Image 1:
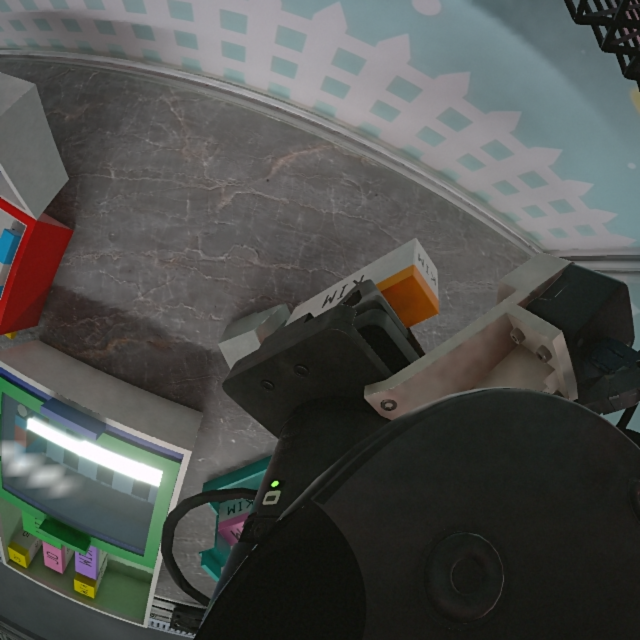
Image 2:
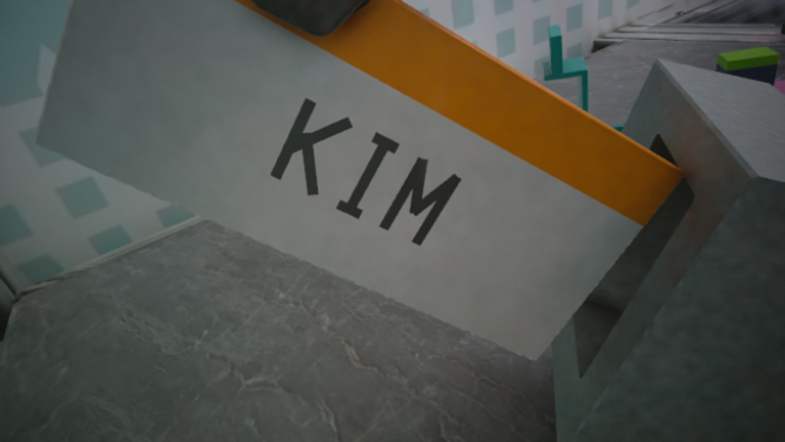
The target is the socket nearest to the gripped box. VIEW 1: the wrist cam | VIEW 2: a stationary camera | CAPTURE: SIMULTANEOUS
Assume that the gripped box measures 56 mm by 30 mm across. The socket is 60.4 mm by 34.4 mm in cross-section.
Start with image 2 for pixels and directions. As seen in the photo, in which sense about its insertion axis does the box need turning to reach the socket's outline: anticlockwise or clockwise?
clockwise
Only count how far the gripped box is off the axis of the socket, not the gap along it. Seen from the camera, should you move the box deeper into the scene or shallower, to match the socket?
Deeper
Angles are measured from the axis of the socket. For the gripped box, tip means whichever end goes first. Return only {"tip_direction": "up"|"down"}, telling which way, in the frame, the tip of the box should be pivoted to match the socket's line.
{"tip_direction": "up"}
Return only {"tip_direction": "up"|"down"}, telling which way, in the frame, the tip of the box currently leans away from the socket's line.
{"tip_direction": "down"}
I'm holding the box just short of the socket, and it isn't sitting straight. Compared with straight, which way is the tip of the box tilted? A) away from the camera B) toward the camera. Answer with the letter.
A
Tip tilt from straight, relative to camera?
19° away from the camera.
